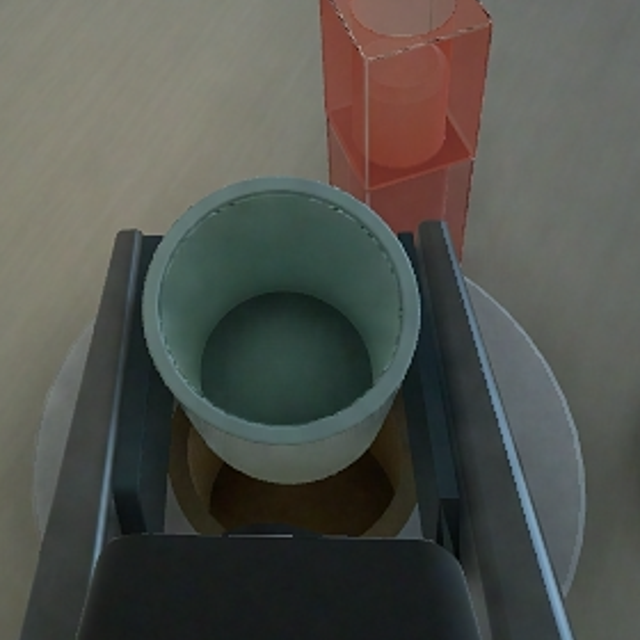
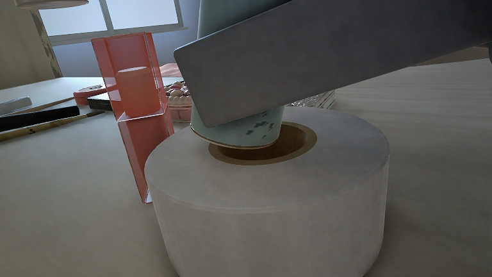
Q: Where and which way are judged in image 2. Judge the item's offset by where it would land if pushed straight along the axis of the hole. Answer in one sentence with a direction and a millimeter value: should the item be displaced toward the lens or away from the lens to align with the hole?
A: It should be displaced 0.8 mm toward the lens.

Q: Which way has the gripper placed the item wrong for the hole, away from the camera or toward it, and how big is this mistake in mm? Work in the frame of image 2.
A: Away from the camera, 0.8 mm.

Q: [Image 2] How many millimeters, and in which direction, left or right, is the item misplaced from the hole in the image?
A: 9.5 mm, left

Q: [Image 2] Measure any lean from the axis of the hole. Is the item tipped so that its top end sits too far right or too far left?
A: right

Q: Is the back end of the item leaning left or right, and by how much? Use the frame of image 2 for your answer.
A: Right, 16°
